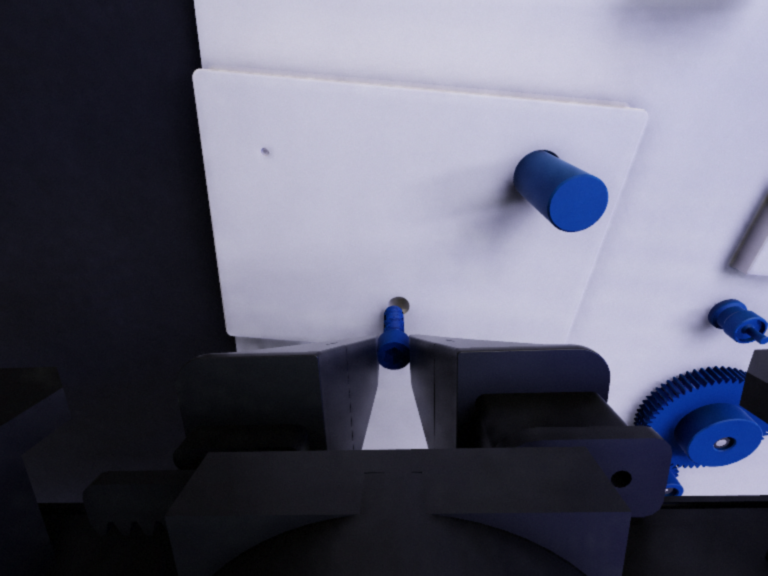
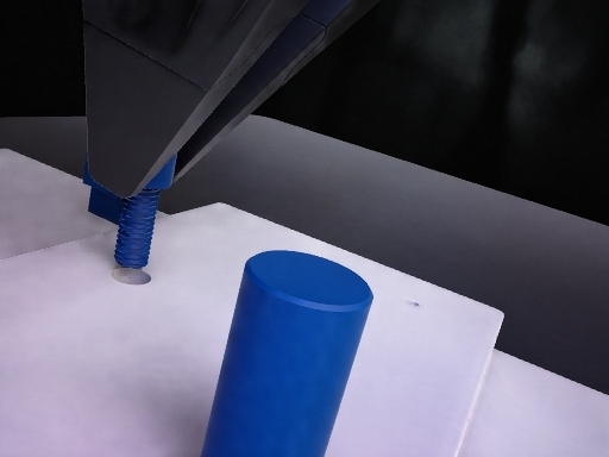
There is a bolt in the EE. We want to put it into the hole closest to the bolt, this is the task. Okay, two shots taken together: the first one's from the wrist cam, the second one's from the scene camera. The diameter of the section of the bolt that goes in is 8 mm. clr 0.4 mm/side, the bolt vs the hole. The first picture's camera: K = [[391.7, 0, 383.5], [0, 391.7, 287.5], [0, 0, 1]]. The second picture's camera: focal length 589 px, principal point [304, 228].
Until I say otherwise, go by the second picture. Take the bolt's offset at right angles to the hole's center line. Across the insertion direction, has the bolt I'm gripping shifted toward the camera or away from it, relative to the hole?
It has shifted away from the camera.
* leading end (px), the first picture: [393, 313]
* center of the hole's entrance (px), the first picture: [398, 306]
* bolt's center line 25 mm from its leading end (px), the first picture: [393, 350]
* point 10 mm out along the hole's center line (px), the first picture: [398, 319]
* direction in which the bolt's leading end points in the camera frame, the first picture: [0.02, -0.47, 0.88]
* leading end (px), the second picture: [130, 260]
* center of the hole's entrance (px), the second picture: [131, 275]
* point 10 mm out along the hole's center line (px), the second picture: [138, 237]
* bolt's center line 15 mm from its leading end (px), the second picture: [140, 202]
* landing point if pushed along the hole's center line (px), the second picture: [129, 270]
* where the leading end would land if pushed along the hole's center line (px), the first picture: [393, 310]
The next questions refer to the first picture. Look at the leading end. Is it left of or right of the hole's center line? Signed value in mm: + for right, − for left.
-2.0
